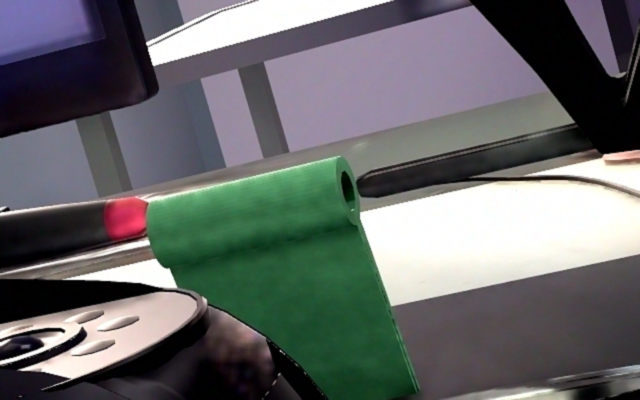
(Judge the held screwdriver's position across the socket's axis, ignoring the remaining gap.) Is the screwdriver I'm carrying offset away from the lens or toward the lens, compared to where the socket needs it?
It's offset toward the lens.
